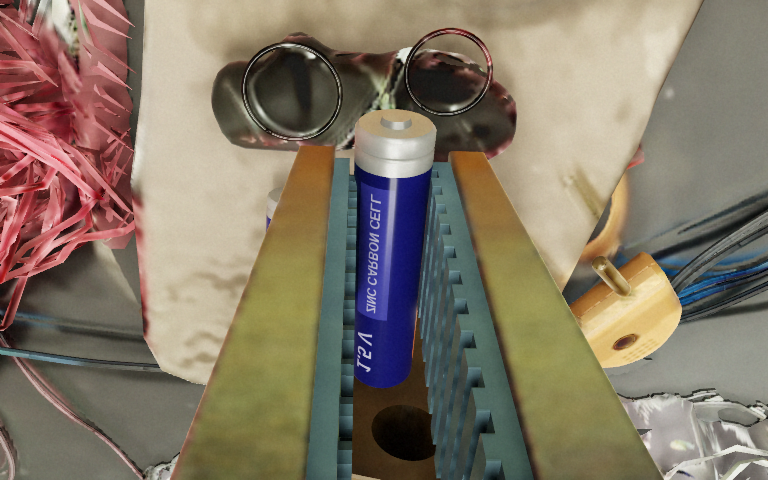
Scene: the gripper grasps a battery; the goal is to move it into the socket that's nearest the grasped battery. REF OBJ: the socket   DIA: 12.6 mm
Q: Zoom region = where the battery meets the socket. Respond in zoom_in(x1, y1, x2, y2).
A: zoom_in(220, 70, 630, 480)
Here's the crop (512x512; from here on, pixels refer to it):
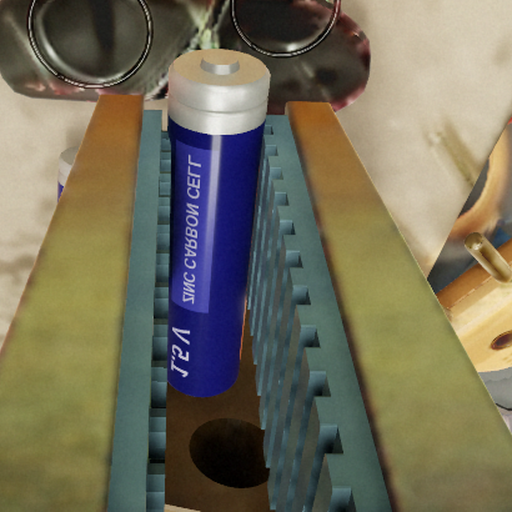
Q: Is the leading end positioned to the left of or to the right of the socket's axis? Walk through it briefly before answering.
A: Leading end at [200, 370], socket at [234, 451]
Gap along the axis ≈ 11.0 mm
Pushed straight in, it lands at [189, 430]
Its miss has a component of 47.5 px to the left
Scale that way ≈ 7.16 px/mm
Offset = 47.5 / 7.16 = 6.6 mm
Answer: Left
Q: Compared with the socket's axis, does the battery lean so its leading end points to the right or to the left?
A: Right
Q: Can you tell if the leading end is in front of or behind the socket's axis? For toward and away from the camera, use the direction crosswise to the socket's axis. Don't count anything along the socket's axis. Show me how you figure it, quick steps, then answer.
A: Leading end at [200, 370], socket at [234, 451]
Gap along the axis ≈ 11.0 mm
Pushed straight in, it lands at [189, 430]
Its miss has a component of 10.4 px away from the viewer
Scale that way ≈ 5.28 px/mm
Offset = 10.4 / 5.28 = 2.0 mm
Answer: Behind
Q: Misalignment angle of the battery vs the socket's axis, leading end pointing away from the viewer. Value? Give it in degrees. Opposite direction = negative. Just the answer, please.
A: 7
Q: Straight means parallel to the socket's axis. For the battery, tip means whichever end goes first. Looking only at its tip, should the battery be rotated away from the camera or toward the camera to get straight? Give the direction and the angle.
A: Toward the camera, 7°
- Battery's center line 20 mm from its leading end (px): [208, 252]
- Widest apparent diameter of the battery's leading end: 76 px
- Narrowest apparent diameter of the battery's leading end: 57 px
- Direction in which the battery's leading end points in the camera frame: [-0.05, 0.83, 0.56]
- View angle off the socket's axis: 45°
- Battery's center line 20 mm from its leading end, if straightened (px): [223, 243]
